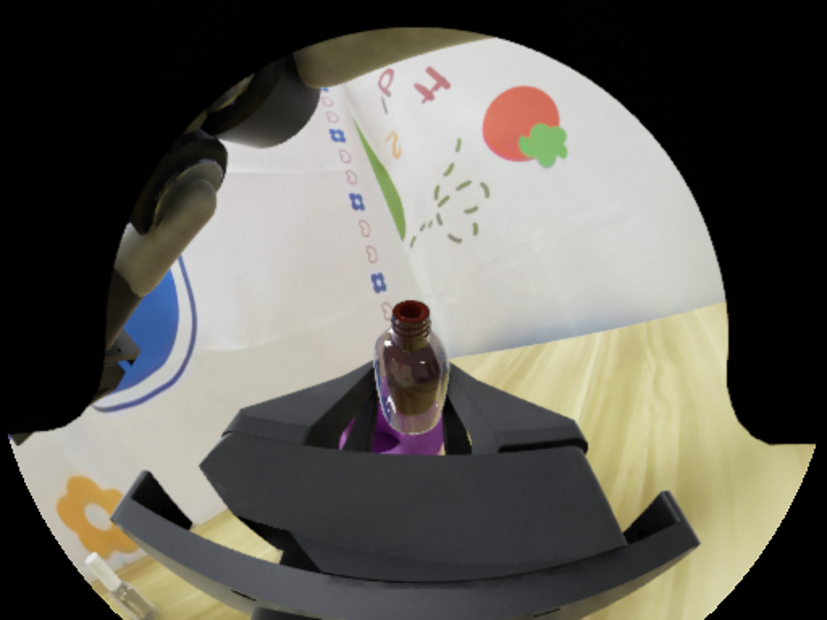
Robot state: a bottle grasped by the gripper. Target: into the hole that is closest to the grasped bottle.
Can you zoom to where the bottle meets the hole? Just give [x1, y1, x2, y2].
[260, 270, 540, 550]
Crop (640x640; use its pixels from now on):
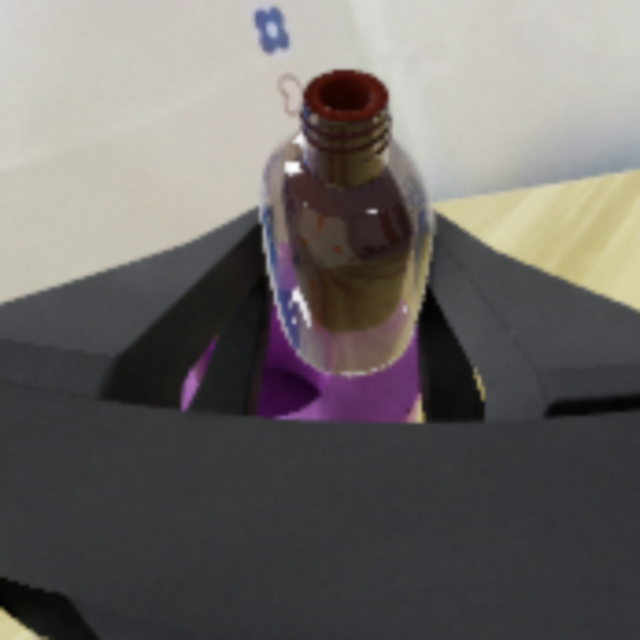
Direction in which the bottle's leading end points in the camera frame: [-0.01, 0.79, 0.61]
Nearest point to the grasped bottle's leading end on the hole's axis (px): [254, 305]
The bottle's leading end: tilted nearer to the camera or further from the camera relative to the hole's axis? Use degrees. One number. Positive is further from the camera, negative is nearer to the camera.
+8
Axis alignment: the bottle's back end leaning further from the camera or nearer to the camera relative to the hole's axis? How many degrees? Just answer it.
Nearer, 8 deg
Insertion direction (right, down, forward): [-0.01, 0.87, 0.49]
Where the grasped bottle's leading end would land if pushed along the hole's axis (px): [343, 351]
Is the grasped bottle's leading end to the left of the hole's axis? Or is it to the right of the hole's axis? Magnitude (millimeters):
Right, 17.3 mm
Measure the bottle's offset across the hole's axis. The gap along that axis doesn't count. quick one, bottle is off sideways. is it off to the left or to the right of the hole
to the right
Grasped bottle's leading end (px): [344, 308]
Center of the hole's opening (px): [259, 347]
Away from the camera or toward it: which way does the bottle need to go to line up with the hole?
away
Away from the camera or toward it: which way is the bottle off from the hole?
toward
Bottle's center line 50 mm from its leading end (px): [345, 107]
